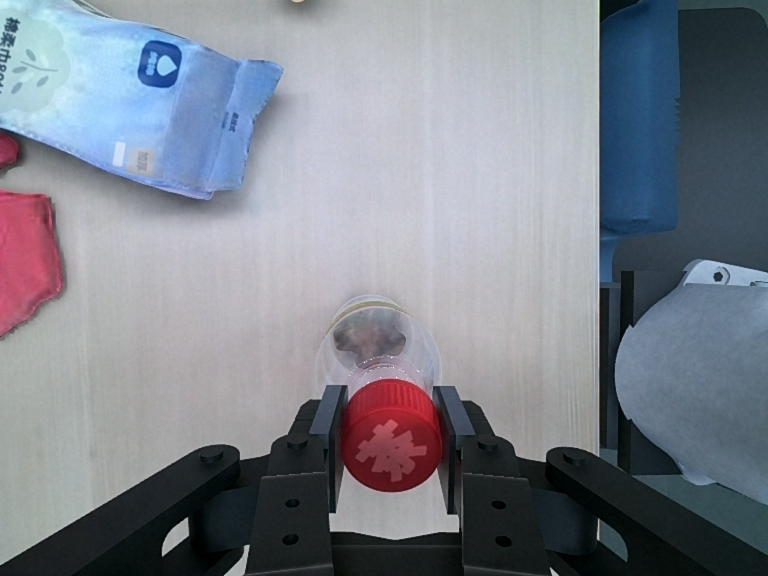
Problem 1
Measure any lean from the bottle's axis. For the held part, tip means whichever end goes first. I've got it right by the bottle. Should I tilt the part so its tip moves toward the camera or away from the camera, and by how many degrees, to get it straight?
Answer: Tip away from the camera, 13°

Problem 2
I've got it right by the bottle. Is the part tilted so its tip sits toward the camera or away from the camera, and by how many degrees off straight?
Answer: Tip toward the camera, 13°

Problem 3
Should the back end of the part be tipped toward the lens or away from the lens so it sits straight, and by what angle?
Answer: Toward the lens, 13°

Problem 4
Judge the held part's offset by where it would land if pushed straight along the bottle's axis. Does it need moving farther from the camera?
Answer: Yes.

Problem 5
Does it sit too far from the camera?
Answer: No.

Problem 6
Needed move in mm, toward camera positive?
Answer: -0.7 mm

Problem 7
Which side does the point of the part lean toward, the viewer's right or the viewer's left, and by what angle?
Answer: The viewer's right, 6°

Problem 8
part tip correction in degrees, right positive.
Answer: -6

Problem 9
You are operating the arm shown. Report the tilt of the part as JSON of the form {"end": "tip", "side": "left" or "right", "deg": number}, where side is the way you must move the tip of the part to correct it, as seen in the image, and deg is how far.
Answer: {"end": "tip", "side": "left", "deg": 6}
